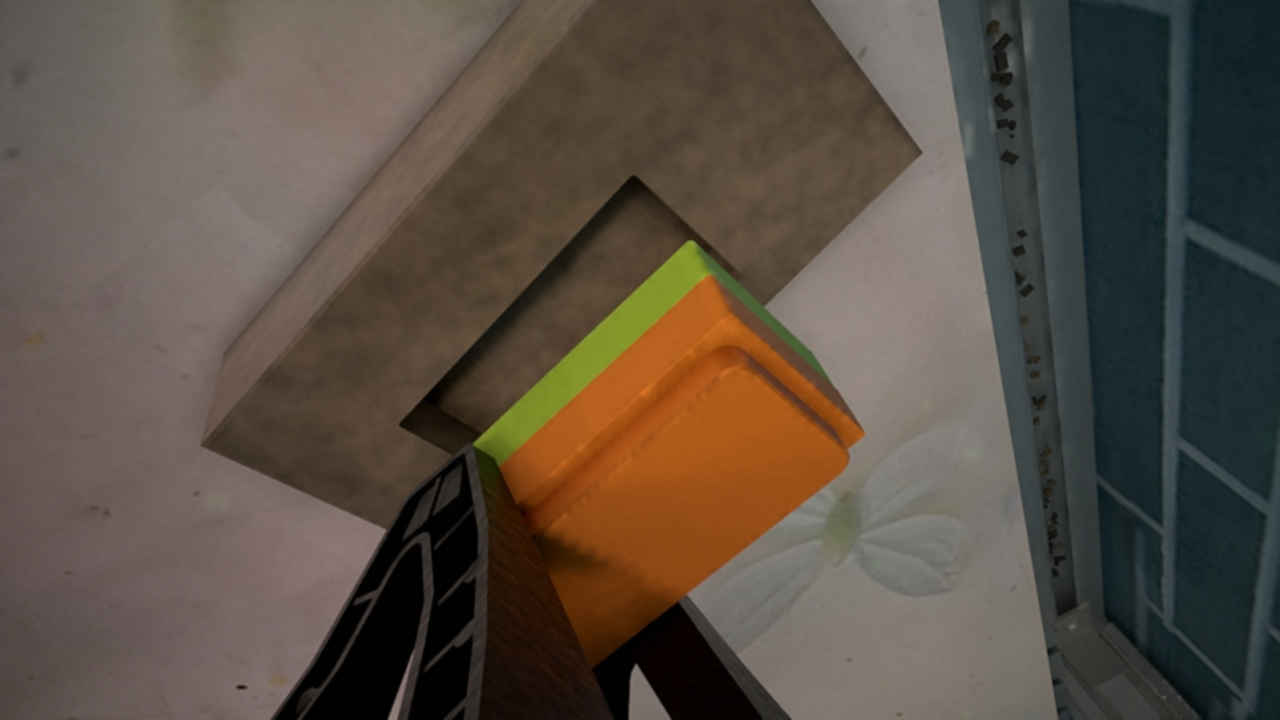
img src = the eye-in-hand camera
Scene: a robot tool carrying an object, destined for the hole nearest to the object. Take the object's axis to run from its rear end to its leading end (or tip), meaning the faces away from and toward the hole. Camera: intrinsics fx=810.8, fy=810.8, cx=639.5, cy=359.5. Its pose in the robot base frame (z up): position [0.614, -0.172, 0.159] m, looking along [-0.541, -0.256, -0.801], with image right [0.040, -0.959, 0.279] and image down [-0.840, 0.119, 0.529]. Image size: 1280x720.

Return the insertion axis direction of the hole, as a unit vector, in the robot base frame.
[0.00, 0.00, -1.00]
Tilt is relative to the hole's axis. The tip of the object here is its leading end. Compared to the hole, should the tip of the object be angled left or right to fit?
Left.
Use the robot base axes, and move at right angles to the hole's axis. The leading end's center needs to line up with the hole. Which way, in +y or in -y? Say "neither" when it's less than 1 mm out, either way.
neither
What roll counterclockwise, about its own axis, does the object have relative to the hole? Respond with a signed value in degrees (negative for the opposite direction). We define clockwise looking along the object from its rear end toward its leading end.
0
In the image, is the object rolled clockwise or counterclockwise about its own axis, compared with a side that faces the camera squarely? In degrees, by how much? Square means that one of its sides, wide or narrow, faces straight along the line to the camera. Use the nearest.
Counterclockwise, 33 deg
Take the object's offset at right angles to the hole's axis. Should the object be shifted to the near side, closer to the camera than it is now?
No
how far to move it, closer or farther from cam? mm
farther, 2.4 mm
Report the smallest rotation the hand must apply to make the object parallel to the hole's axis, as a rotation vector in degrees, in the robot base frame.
[5, 1, 0]
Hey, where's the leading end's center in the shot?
(607, 432)
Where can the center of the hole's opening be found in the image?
(572, 349)
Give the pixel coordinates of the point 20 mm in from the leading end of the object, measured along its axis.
(631, 523)
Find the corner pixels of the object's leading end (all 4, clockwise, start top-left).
(402, 509), (690, 237), (815, 355), (543, 583)
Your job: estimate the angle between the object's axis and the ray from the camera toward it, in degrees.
40 deg
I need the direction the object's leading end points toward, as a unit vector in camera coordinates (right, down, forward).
[-0.19, -0.55, 0.81]
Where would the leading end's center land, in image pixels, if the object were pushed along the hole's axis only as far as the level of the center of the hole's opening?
(569, 339)
